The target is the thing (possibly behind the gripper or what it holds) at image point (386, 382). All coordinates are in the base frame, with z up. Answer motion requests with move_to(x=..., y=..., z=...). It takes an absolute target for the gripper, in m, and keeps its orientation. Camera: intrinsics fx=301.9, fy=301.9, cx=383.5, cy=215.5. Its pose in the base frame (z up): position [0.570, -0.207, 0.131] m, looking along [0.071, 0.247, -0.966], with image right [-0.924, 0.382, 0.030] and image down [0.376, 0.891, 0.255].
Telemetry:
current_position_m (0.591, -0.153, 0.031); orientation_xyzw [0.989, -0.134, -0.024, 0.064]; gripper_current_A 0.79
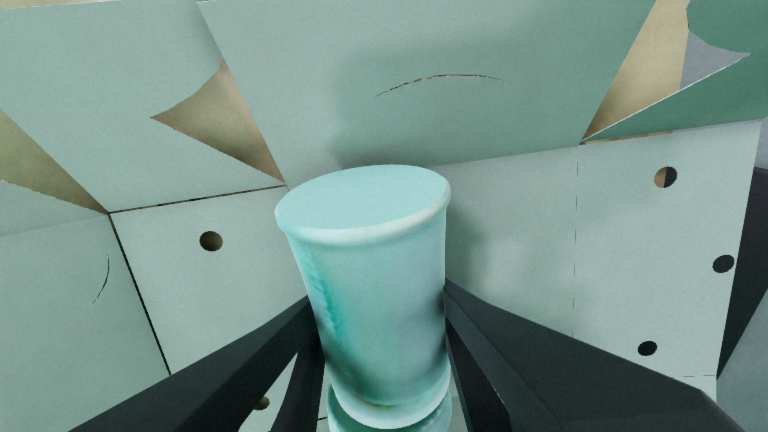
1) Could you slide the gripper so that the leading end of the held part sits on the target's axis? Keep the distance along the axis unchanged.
move_to(x=0.594, y=-0.154, z=0.028)
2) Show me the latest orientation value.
[0.989, -0.134, -0.024, 0.064]
